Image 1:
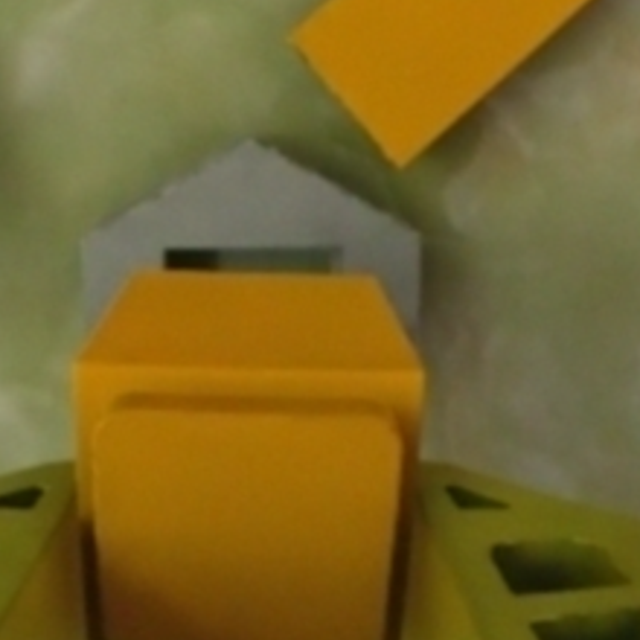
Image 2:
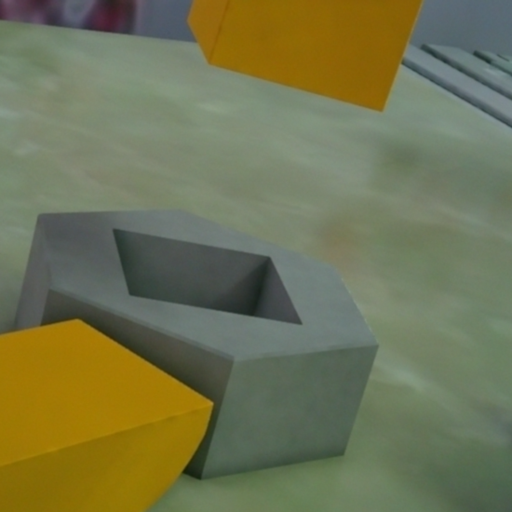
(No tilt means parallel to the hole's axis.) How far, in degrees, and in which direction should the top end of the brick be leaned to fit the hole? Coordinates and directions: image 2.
3° to the left
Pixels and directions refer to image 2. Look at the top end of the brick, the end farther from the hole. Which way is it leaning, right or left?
Right
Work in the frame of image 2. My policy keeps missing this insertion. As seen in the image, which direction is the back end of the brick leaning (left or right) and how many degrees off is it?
Right, 3 degrees
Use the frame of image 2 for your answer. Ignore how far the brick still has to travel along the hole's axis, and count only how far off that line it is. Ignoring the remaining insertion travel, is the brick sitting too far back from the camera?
No.
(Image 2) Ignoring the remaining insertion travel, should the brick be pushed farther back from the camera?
Yes.
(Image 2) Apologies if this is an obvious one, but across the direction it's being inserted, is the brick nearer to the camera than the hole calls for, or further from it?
nearer
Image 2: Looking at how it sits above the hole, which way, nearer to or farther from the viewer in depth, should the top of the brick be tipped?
Toward the viewer
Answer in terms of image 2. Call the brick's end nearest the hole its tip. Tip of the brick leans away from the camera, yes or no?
No
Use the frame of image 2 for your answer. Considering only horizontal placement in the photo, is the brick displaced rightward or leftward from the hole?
It's displaced rightward.
